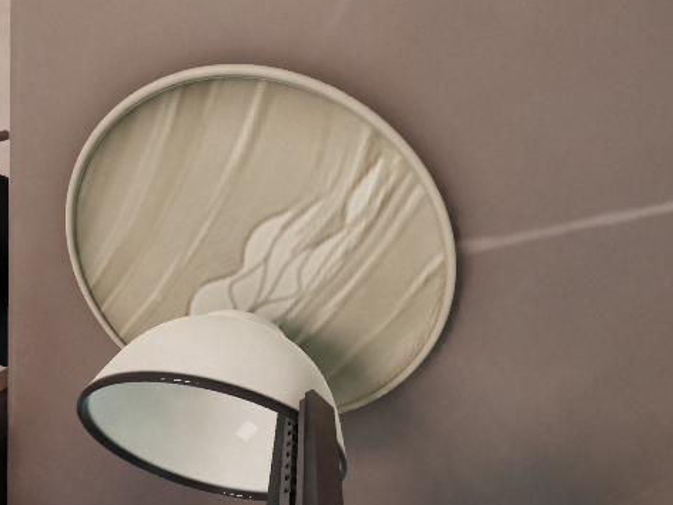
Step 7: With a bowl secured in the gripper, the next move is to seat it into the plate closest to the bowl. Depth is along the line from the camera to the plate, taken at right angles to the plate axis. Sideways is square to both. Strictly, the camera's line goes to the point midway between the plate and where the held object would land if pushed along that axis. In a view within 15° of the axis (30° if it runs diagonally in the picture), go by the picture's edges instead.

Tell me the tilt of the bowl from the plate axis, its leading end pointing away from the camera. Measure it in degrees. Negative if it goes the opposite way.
-15
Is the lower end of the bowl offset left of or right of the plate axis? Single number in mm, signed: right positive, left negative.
+10
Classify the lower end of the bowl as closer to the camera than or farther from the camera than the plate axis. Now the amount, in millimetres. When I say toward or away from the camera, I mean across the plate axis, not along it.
22 mm farther
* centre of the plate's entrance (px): x=246, y=282
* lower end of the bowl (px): x=242, y=338
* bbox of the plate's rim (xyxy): [70, 75, 448, 417]
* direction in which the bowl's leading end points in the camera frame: [0.18, -0.72, 0.67]
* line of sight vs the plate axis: 35 deg
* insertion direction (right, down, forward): [0.20, -0.50, 0.85]
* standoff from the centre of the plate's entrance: 16 mm
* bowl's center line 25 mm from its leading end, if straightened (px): x=227, y=371
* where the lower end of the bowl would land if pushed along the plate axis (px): x=249, y=320
